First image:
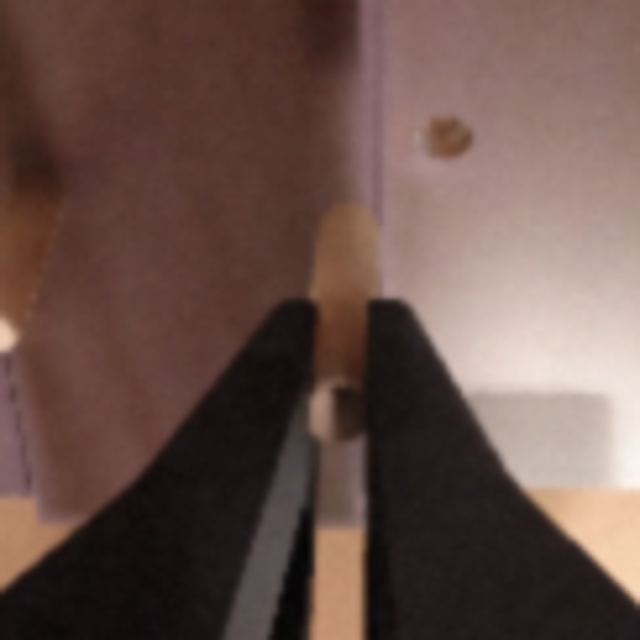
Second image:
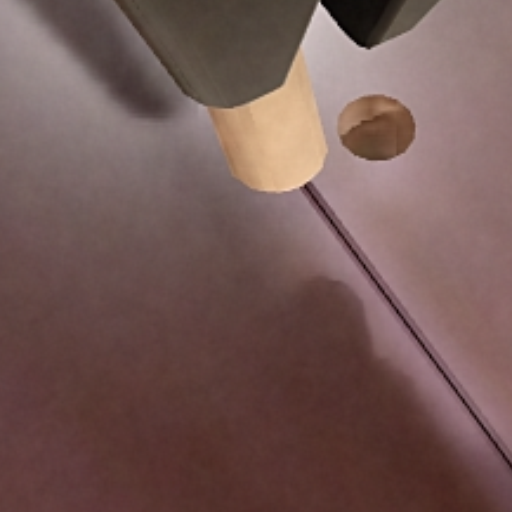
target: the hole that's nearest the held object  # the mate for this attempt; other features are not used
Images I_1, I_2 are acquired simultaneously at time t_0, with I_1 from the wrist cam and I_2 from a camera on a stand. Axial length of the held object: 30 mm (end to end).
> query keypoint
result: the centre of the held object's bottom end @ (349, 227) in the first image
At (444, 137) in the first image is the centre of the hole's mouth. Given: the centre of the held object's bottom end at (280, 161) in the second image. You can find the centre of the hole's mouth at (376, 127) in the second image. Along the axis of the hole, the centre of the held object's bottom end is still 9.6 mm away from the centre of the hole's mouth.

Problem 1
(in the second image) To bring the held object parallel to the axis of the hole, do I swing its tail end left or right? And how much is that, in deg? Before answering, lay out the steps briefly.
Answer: Leading end at (280, 161)
10 mm back along its center line: (244, 48)
If it were straight, that would be at (266, 82)
The difference has a component of 20.3 px left
At about 20.44 px/mm, that's 20.3 / 20.44 = 1.0 mm
Its tail end leans asin(1.0 / 10) = 6° that way, so its leading end points right
Final answer: 6° right
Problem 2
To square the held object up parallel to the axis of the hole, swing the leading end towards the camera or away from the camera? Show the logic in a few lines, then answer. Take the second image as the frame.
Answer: Leading end at (280, 161)
10 mm back along its center line: (244, 48)
If it were straight, that would be at (266, 82)
The difference has a component of 38.0 px away from the camera
At about 16.21 px/mm, that's 38.0 / 16.21 = 2.3 mm
Its tail end leans asin(2.3 / 10) = 13° that way, so its leading end points towards the camera
Final answer: away
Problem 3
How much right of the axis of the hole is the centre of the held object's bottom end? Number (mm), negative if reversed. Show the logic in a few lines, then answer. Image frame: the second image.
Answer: Leading end at (280, 161), hole at (376, 127)
Gap along the axis ≈ 9.6 mm
Pushed straight in, it lands at (290, 220)
Its miss has a component of 93.0 px left
Scale that way ≈ 15.16 px/mm
Offset = 93.0 / 15.16 = 6.1 mm
Final answer: -6.1
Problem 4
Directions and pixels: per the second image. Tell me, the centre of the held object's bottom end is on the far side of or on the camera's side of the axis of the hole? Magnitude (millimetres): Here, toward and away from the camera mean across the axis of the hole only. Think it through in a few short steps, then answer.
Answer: The second image: leading end at (280, 161), hole at (376, 127)
The first image: leading end at (349, 227), hole at (444, 137)
Let g be the gap along the axis, d the offset away from the second image's camera, and s the offset to the right in the second image
s ≈ -6.1 mm
In the second image it looks -2.2 mm out along the axis: 0.45 g + 0.89 d + 0.07 s = -2.2
In the first image it looks 8.1 mm out along the axis: 0.6 g - 0.69 d + 0.4 s = 8.1
Solving: g = 9.7 mm, d = -6.9 mm
Final answer: 6.9 mm to the camera's side
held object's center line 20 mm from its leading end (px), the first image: (342, 341)
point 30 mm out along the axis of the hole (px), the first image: (447, 369)
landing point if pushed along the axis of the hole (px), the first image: (354, 162)
